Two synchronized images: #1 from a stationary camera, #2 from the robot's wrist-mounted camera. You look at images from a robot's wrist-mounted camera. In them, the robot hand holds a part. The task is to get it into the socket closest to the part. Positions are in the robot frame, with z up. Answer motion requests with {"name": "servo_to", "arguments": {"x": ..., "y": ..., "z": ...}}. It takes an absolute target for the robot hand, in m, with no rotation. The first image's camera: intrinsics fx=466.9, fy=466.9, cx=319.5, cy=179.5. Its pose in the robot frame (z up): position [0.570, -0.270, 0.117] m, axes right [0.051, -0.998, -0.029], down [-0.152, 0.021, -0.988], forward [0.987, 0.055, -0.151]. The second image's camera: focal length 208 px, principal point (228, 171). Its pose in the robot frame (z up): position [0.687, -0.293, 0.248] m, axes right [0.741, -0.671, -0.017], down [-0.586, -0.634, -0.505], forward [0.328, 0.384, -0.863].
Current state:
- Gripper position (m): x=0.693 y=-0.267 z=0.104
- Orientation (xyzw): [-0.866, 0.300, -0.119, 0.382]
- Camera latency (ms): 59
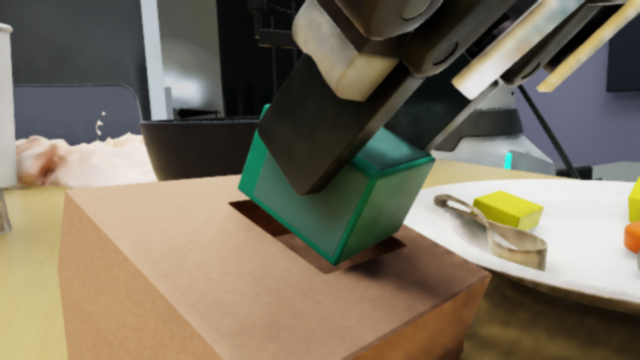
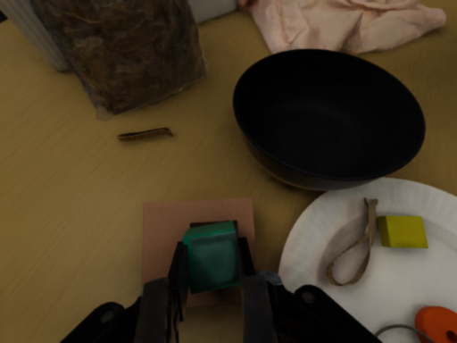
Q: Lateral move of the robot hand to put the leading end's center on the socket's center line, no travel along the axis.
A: {"name": "servo_to", "arguments": {"x": 0.693, "y": -0.268, "z": 0.104}}
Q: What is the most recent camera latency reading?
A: 59 ms
